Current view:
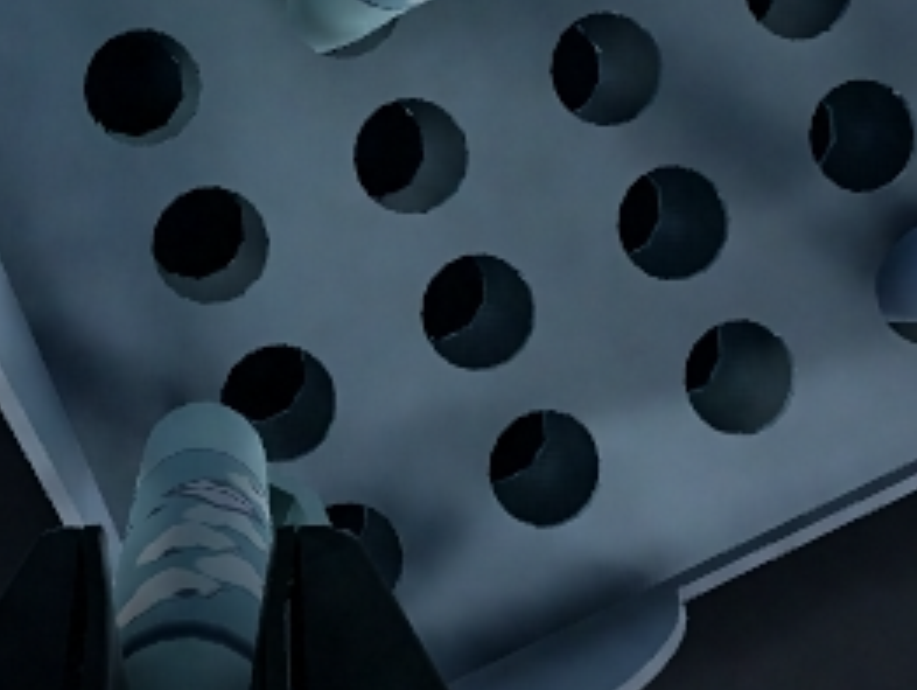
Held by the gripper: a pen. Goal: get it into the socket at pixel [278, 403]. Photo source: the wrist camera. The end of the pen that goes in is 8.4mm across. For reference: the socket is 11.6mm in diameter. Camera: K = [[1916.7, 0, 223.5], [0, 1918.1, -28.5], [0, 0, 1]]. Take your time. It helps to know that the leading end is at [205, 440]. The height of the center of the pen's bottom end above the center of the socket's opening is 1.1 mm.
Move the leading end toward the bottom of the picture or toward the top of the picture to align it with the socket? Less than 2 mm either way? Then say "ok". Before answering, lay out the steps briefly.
Leading end at [205, 440], socket at [278, 403]
Gap along the axis ≈ 1.1 mm
Pushed straight in, it lands at [204, 438]
Its miss has a component of 33.5 px toward the bottom of the picture
Scale that way ≈ 10.16 px/mm
Offset = 33.5 / 10.16 = 3.3 mm
So: Up

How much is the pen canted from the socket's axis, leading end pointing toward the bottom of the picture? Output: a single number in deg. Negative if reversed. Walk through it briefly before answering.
Leading end at [205, 440]
50 mm back along its center line: [196, 558]
If it were straight, that would be at [251, 578]
The difference has a component of 21.1 px toward the top of the picture
At about 13.95 px/mm, that's 21.1 / 13.95 = 1.5 mm
Its rear end leans asin(1.5 / 50) = 2° that way, so its leading end points toward the bottom of the picture
So: 2

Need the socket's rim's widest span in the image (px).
119

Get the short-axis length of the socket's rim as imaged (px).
115

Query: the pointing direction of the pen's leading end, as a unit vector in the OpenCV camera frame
[0.00, 0.07, 1.00]

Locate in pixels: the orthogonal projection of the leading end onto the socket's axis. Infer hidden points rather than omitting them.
[279, 405]
